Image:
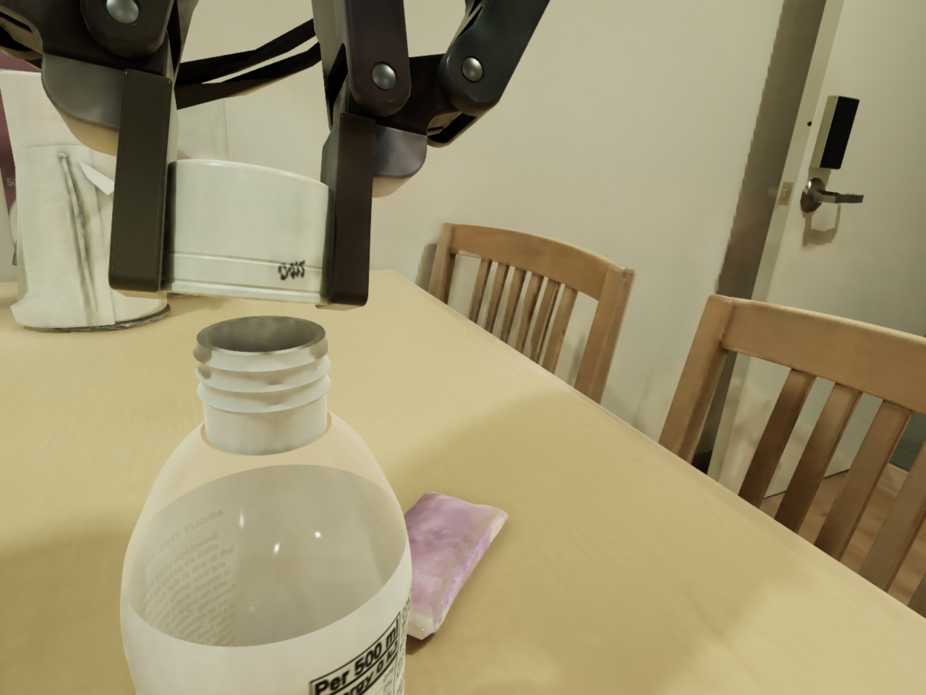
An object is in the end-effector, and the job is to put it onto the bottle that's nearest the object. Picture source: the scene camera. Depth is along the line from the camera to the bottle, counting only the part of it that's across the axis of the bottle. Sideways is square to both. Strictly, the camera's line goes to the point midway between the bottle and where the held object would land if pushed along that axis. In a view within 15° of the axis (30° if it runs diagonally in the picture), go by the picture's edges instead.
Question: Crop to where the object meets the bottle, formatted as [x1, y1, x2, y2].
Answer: [120, 130, 400, 410]
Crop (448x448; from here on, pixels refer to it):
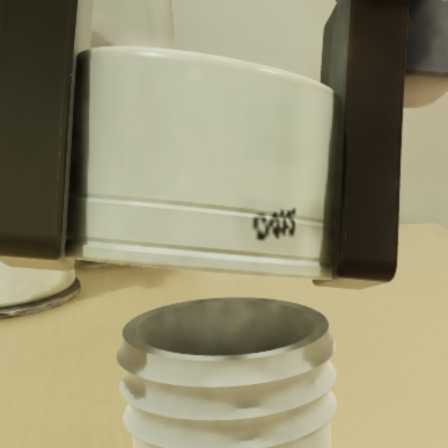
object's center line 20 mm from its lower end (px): (212, 105)
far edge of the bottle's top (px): (226, 297)
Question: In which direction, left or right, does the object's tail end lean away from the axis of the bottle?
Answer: right
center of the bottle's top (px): (229, 325)
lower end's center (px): (202, 268)
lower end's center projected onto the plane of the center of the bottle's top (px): (206, 326)
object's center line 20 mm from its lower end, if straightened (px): (191, 102)
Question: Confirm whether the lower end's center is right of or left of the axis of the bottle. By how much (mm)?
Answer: left, 2.7 mm
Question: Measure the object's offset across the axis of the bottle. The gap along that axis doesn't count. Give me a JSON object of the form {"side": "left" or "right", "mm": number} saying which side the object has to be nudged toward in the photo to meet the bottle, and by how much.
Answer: {"side": "right", "mm": 2.7}
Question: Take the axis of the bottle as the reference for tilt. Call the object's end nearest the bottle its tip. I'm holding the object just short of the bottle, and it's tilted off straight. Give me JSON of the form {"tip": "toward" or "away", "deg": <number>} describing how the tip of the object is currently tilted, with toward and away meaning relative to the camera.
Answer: {"tip": "toward", "deg": 14}
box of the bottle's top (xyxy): [121, 297, 329, 361]
